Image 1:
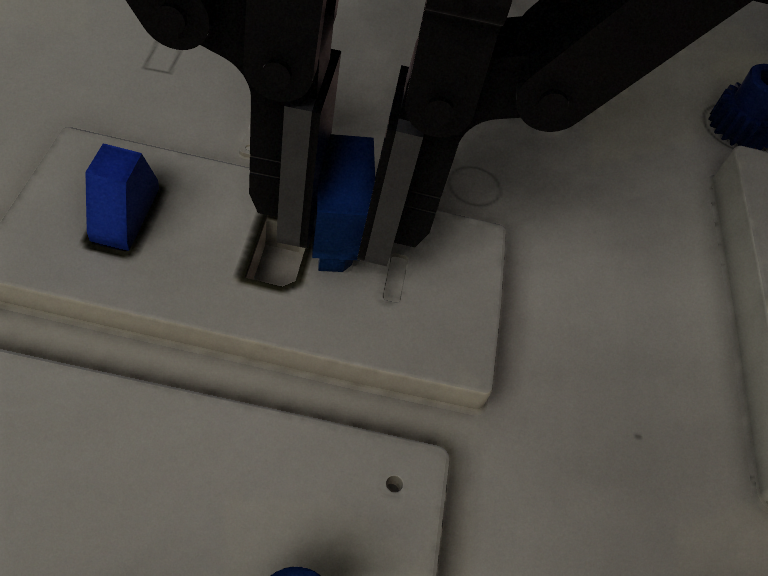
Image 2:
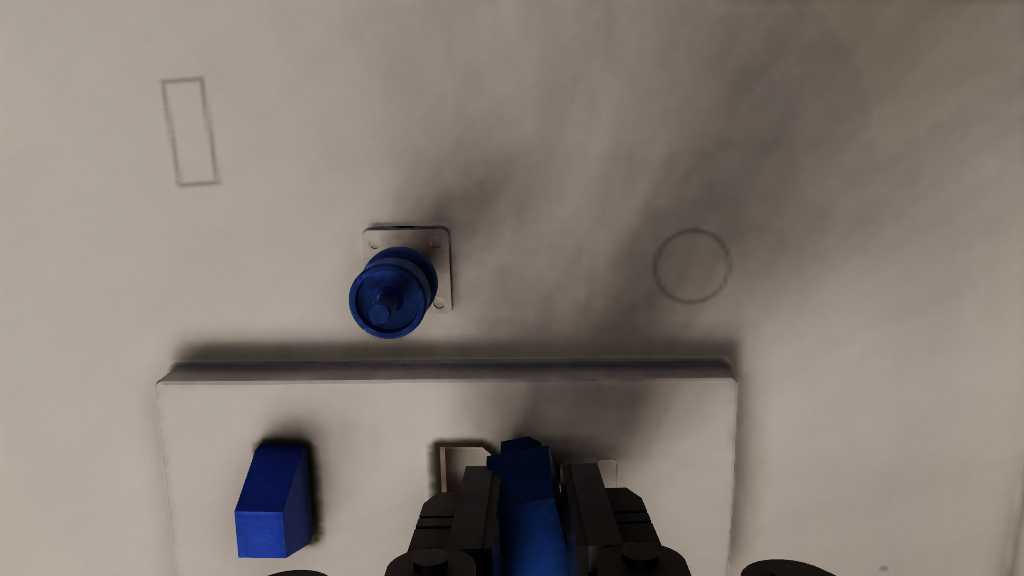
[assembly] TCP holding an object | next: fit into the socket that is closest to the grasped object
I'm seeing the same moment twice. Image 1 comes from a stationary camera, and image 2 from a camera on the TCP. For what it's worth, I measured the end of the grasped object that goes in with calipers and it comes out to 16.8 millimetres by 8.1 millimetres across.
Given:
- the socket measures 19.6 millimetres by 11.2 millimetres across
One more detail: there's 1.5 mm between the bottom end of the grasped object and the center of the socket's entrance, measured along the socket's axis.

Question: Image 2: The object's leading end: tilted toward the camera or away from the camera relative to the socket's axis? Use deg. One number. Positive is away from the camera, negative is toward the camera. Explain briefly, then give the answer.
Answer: If it were straight, the object would be seen about 26° from end-on
It's seen about 32° from end-on
Its tail end leans 32 - 26 = 6° away from the camera, so its leading end points toward the camera
Answer: -6
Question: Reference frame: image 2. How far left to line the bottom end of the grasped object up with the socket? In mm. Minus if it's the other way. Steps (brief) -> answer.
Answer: Leading end at (528, 473), socket at (468, 492)
Gap along the axis ≈ 1.5 mm
Pushed straight in, it lands at (528, 469)
Its miss has a component of 58.7 px right
Scale that way ≈ 4.9 px/mm
Offset = 58.7 / 4.9 = 12.0 mm
Answer: 12.0
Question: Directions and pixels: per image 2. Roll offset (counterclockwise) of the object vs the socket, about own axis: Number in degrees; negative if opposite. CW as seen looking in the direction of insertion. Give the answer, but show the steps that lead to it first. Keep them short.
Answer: Across its leading end, its midline runs from (509, 476) to (547, 469)
Matched to the socket, that would run from (508, 473) to (548, 472)
So it's rolled about 12° counterclockwise
Answer: 12
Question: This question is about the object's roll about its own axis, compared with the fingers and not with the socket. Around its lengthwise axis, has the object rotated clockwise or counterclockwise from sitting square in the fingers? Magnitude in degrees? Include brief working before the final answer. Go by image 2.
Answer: Across its leading end, its midline runs from (509, 476) to (547, 469)
Square in the fingers, that would run from (508, 473) to (548, 472)
So it's rolled about 11° counterclockwise
Answer: counterclockwise, 11°
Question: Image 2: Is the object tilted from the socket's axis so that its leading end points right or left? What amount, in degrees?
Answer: left, 1°
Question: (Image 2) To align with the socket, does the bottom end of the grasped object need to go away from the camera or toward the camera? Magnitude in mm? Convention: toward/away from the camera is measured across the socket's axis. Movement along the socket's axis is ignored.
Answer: away, 5.9 mm
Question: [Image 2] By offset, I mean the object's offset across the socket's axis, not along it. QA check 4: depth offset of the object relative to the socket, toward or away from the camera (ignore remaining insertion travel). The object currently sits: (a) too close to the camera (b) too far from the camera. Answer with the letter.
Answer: a
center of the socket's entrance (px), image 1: (279, 250)
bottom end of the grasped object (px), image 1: (335, 242)
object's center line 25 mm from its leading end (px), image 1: (346, 176)
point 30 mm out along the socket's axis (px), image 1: (284, 158)
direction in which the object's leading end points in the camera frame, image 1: [-0.15, 0.50, 0.86]
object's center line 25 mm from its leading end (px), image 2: (531, 552)
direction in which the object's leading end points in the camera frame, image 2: [0.00, -0.33, 0.94]
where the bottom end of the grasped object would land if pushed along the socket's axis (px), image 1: (334, 246)
